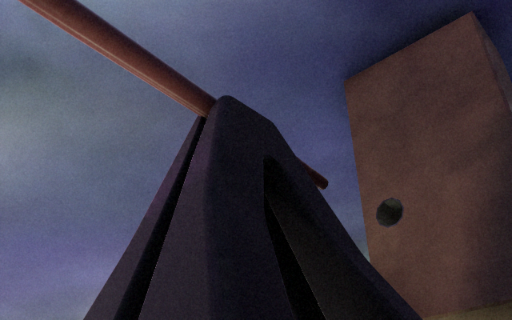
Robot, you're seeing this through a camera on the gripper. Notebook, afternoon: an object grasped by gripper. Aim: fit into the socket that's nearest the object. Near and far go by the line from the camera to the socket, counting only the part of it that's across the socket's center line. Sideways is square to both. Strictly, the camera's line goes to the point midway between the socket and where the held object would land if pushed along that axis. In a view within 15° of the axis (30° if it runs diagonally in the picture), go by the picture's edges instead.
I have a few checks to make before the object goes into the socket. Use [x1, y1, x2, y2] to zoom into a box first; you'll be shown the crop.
[290, 140, 450, 300]
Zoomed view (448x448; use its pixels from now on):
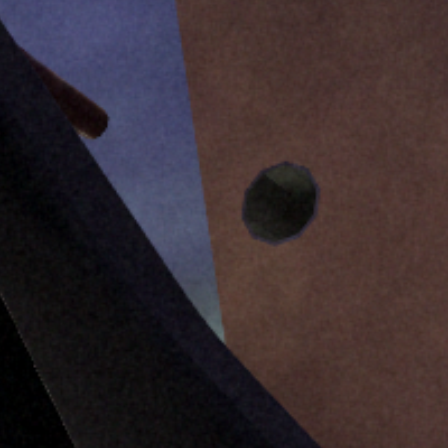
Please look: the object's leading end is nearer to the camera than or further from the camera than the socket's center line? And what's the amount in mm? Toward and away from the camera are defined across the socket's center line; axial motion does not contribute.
0.1 mm further
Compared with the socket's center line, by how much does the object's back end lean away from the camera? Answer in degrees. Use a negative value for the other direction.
4
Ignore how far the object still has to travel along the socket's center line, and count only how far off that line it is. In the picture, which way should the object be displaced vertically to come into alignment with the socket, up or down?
Up
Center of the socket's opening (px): (280, 203)
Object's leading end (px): (95, 124)
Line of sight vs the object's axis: 47°
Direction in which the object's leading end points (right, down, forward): [0.69, 0.44, 0.57]
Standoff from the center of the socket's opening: 26.3 mm
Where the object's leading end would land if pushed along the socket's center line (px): (255, 234)
